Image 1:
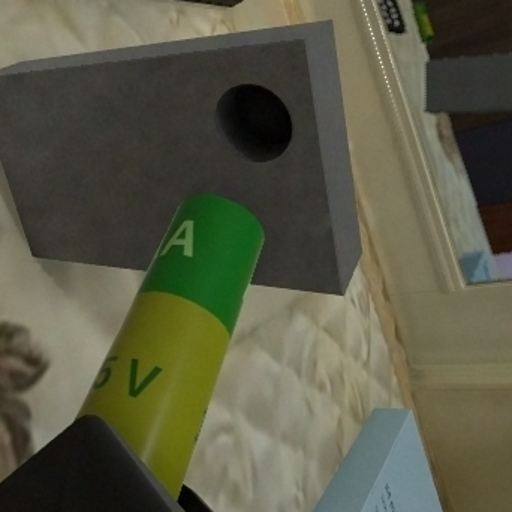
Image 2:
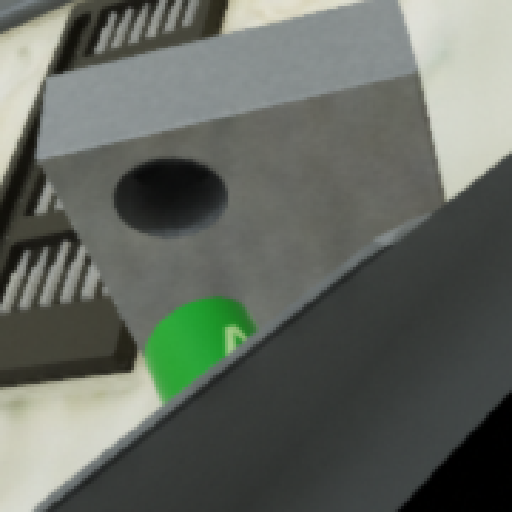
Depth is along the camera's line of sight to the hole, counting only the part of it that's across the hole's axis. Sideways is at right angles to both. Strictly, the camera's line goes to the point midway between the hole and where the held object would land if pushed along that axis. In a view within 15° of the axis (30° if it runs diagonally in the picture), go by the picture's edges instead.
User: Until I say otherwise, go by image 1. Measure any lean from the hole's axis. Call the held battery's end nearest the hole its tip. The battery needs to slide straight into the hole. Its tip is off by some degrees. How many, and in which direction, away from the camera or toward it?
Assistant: 12 degrees, toward the camera.
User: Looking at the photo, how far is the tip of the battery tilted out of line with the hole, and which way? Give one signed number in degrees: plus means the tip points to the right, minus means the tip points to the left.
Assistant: -16°
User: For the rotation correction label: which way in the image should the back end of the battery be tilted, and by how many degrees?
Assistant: Left, 16°
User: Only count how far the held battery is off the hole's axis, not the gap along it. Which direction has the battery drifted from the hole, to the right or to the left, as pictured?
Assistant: It has drifted to the right.
